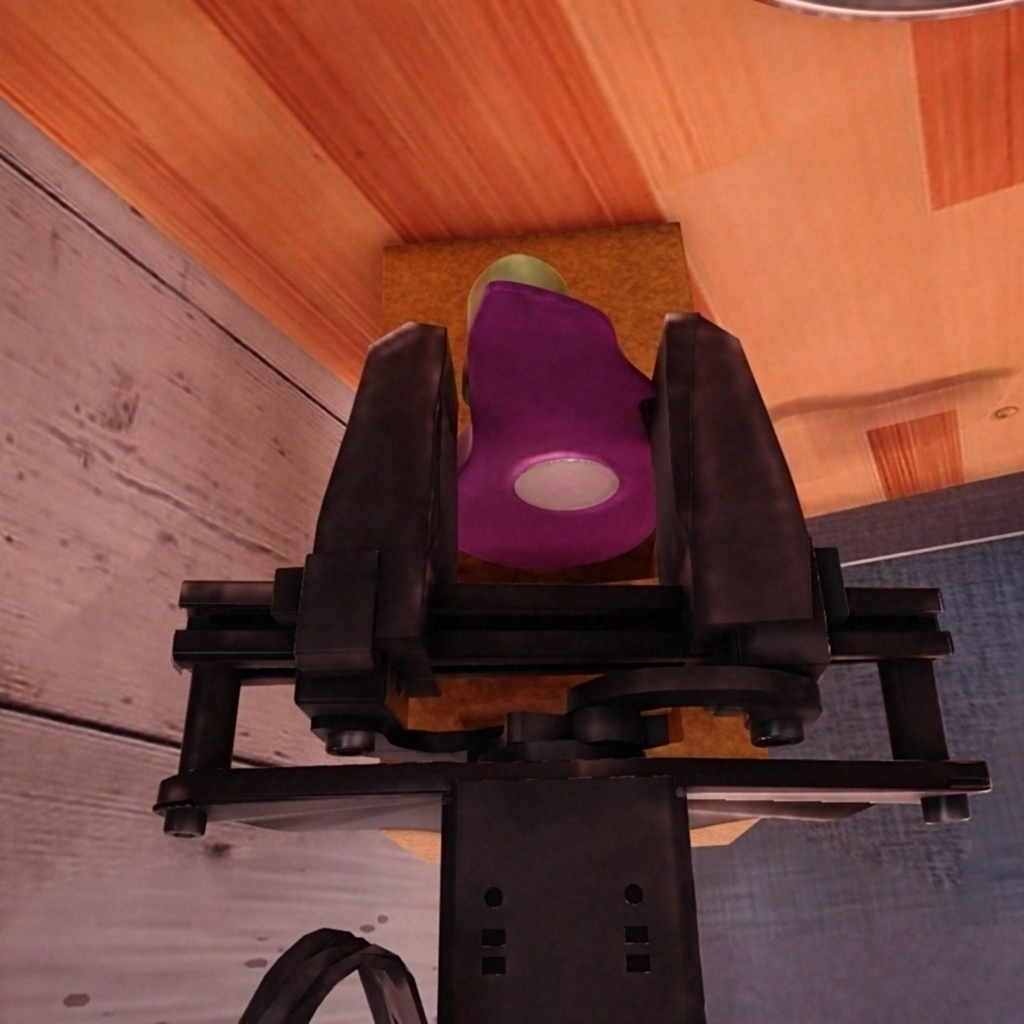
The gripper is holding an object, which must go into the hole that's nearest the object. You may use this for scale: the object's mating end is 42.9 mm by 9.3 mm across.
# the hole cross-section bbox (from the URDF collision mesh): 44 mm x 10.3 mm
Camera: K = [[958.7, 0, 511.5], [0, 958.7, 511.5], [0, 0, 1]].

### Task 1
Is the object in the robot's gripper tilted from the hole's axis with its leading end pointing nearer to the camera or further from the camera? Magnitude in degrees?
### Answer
Nearer, 0.9 deg
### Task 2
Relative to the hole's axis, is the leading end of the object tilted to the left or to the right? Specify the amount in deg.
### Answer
Right, 0.8 deg
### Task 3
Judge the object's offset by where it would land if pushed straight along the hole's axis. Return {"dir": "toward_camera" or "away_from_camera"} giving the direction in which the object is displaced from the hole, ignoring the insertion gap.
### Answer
{"dir": "away_from_camera"}
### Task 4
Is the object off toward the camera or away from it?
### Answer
away
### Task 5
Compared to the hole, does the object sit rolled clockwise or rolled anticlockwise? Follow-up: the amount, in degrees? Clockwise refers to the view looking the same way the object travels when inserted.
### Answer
Clockwise, 2.4 deg
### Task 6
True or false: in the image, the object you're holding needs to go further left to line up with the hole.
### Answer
False
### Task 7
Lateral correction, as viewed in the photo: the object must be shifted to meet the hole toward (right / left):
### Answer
Right
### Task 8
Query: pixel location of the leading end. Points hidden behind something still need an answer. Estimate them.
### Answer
(550, 550)
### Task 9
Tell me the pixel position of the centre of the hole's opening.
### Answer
(554, 563)
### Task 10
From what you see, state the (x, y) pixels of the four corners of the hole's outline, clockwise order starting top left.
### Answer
(449, 548), (657, 532), (663, 578), (450, 594)
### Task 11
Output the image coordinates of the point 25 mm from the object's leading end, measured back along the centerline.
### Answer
(545, 495)
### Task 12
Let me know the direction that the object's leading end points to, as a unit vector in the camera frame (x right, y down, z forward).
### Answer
[0.08, 0.44, 0.89]
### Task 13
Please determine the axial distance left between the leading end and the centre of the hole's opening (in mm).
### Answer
1.6 mm
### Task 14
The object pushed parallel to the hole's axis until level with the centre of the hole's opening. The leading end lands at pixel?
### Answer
(550, 553)
